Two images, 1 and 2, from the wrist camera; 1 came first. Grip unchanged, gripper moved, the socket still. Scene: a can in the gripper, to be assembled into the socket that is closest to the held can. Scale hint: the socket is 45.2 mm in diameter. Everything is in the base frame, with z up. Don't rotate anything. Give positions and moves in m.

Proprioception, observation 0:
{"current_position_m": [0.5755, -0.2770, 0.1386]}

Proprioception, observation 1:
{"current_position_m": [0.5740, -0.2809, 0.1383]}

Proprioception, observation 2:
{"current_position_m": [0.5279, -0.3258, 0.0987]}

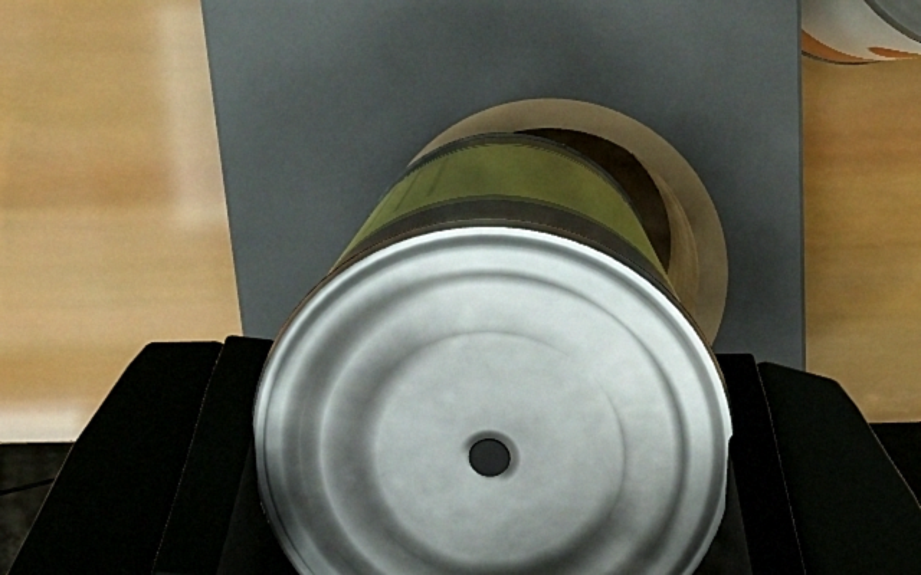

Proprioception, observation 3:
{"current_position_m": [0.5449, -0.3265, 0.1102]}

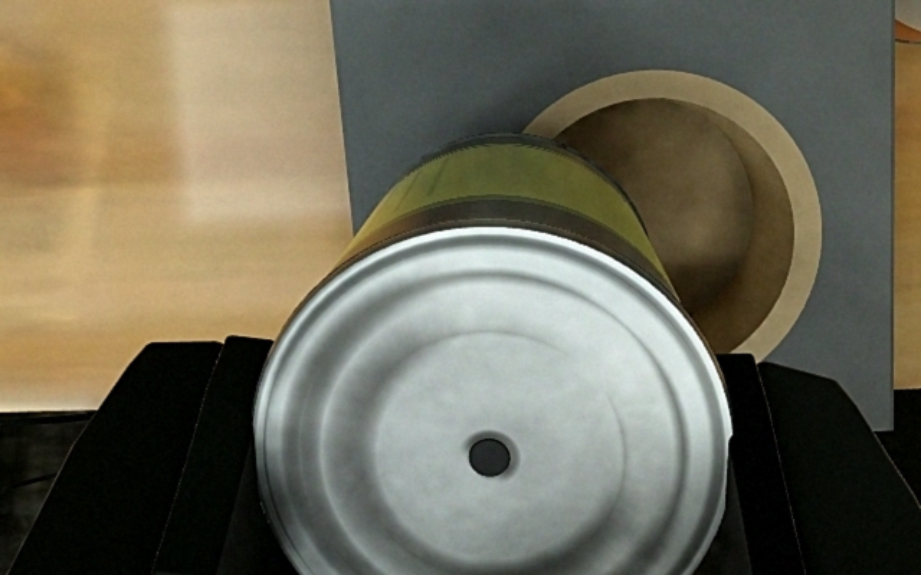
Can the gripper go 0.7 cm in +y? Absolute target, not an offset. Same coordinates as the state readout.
[0.5449, -0.3195, 0.1102]
